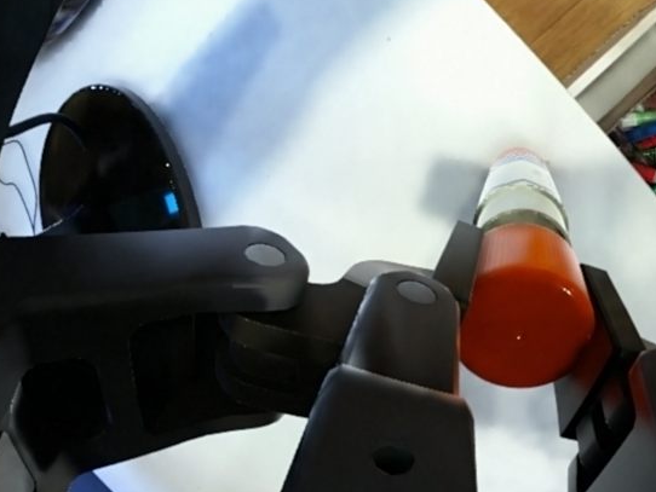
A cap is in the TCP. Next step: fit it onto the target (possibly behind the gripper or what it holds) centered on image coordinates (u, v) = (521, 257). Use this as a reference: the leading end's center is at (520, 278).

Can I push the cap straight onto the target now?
Not yet. Shift the cap 4.4 mm nearer to the camera. Then slide it straight on.
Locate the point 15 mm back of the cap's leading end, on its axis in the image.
(520, 310)
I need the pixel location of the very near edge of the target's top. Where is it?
(520, 208)
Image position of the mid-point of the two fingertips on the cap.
(517, 280)
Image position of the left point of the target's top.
(470, 258)
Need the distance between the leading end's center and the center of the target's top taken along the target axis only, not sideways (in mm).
2.1
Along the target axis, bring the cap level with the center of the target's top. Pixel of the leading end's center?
(520, 274)
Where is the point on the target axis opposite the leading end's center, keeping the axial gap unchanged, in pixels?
(521, 260)
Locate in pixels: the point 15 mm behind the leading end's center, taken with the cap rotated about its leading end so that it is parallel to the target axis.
(521, 309)
